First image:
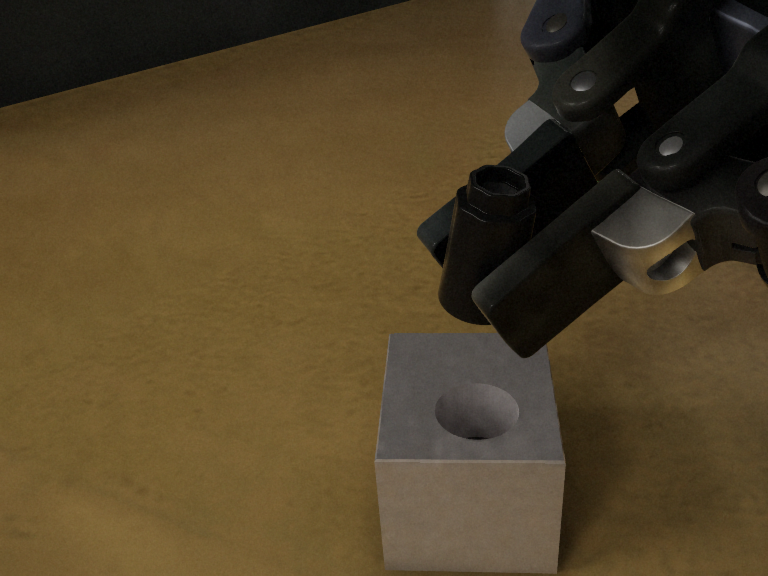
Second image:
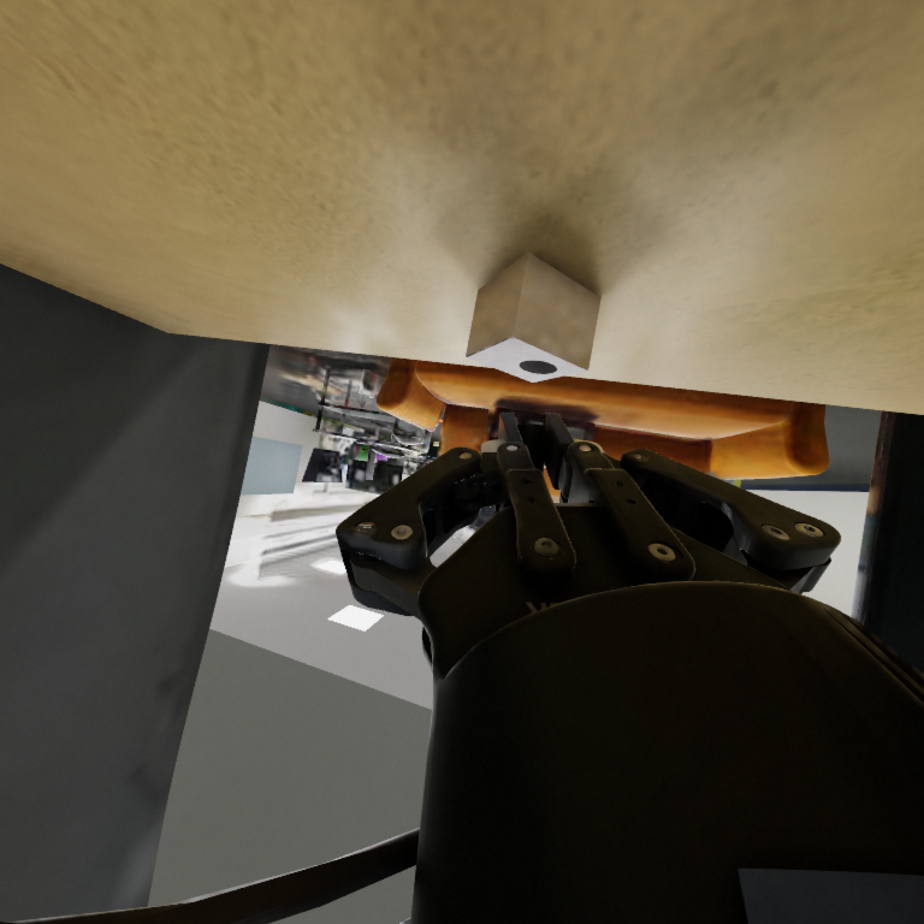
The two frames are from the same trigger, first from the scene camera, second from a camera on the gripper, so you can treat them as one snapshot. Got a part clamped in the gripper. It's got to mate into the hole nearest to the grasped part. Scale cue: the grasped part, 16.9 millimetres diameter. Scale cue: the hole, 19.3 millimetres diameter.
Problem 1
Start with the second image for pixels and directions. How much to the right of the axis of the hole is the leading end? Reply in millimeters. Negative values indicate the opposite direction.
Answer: 0

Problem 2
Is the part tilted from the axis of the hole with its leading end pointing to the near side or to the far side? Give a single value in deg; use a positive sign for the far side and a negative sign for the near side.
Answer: 2.5

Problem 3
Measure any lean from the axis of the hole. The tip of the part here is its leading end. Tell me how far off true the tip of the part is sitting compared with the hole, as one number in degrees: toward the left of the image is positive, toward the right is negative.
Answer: 9.8°

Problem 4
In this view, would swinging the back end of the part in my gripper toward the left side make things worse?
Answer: No
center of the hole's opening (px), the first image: [476, 410]
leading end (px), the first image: [478, 298]
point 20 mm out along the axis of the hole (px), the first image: [476, 340]
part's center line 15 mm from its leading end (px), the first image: [488, 241]
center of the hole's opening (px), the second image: [537, 367]
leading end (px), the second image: [528, 427]
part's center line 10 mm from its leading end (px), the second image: [528, 446]
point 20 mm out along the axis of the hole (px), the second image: [531, 405]
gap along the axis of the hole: 31 mm
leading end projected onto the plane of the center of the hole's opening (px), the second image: [538, 367]
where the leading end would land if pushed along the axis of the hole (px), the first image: [478, 411]

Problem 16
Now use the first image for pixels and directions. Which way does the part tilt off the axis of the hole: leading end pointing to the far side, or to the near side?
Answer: far side

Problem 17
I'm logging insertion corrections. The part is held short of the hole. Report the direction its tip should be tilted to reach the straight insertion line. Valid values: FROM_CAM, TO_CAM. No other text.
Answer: TO_CAM
